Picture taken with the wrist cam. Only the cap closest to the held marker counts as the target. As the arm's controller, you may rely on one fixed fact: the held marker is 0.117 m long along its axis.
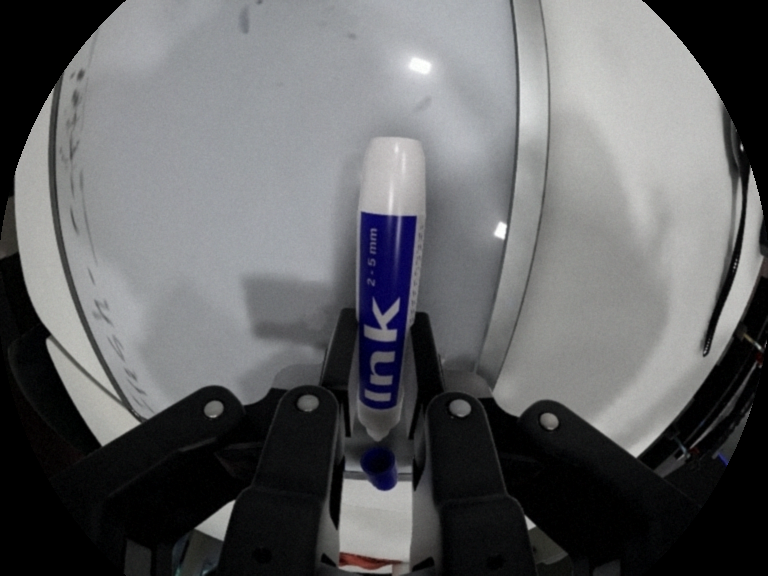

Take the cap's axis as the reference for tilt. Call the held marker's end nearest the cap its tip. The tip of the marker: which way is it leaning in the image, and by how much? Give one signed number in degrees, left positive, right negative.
11°

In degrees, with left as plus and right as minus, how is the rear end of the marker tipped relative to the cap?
-11°

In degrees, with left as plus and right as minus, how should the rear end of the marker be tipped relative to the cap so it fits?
+11°

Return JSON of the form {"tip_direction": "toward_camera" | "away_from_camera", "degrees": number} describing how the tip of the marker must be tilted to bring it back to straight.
{"tip_direction": "toward_camera", "degrees": 4}

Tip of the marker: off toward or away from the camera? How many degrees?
Away, 4°

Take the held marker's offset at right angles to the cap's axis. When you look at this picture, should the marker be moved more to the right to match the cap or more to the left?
left

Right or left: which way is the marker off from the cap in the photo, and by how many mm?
Right, 3.6 mm

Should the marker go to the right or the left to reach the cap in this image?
The left
